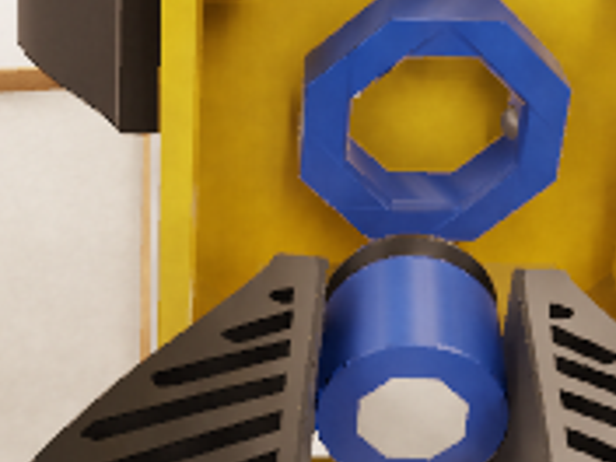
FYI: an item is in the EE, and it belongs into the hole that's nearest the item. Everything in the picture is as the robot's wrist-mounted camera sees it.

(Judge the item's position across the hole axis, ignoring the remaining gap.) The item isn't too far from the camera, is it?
Yes, it is.
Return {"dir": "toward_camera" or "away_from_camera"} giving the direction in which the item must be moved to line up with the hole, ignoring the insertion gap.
{"dir": "toward_camera"}
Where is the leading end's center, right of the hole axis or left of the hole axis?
Left
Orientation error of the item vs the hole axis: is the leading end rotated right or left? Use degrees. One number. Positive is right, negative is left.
6
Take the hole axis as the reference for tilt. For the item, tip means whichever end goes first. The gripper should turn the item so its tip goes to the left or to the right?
So the tip goes to the left.
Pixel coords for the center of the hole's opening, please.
[434, 136]
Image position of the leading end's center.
[409, 293]
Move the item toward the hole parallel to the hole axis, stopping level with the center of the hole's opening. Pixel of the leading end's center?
[396, 213]
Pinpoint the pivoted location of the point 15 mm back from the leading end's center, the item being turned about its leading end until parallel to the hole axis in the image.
[424, 385]
